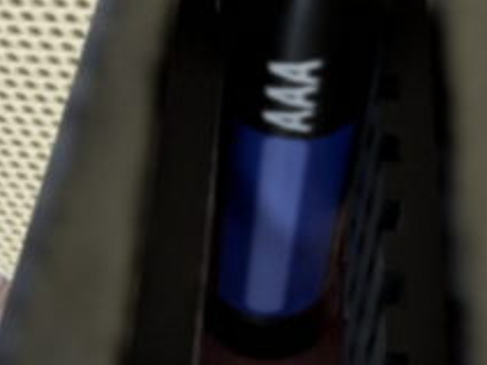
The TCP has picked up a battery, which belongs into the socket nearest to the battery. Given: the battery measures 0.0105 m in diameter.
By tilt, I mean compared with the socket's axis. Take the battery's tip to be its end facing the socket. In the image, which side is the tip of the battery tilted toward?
Right

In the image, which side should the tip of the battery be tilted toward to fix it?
Left
